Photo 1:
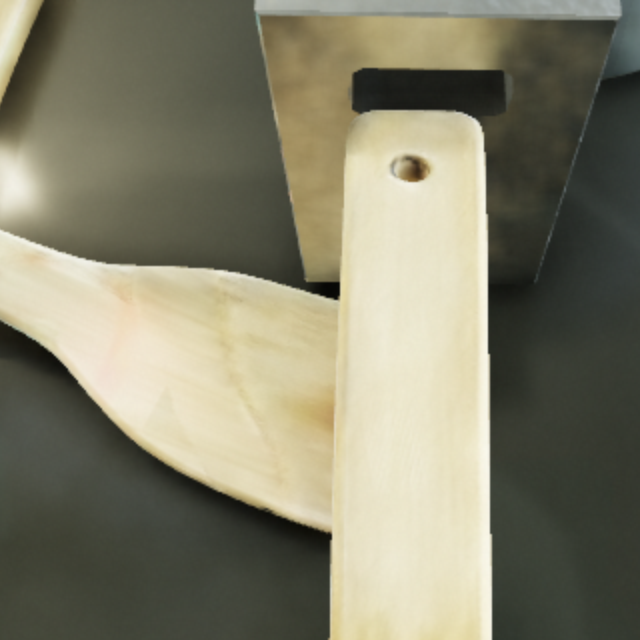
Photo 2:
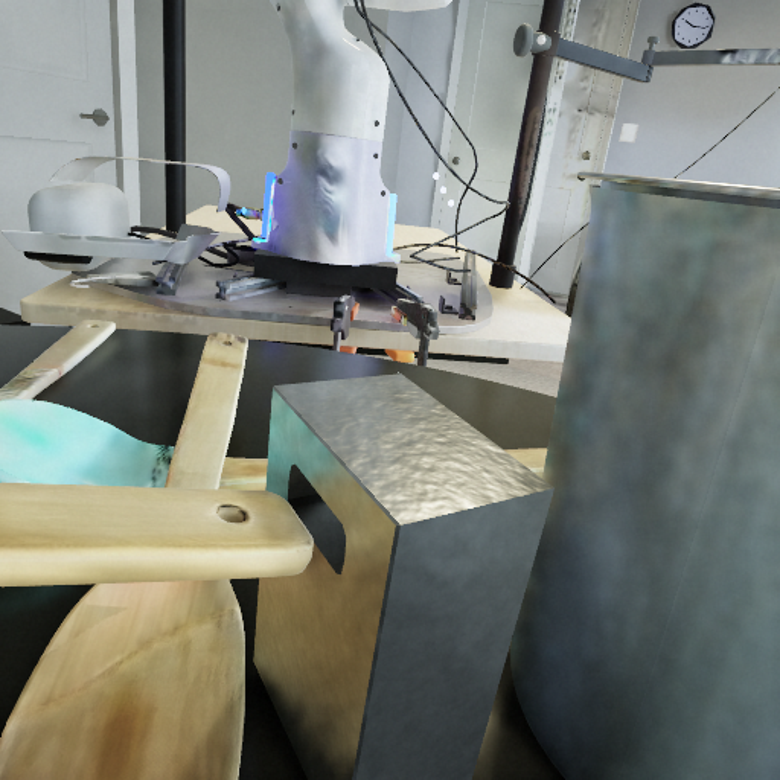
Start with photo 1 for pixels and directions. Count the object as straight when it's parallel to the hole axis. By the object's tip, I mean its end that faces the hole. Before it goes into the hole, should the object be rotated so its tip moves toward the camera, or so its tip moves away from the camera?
It should be rotated so its tip moves toward the camera.

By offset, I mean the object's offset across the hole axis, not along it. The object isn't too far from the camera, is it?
Yes, it is.

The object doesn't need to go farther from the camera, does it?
No, it doesn't.

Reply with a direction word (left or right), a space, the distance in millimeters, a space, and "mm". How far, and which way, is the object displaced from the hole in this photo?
left 3.0 mm

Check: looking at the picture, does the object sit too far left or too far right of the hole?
Too far left
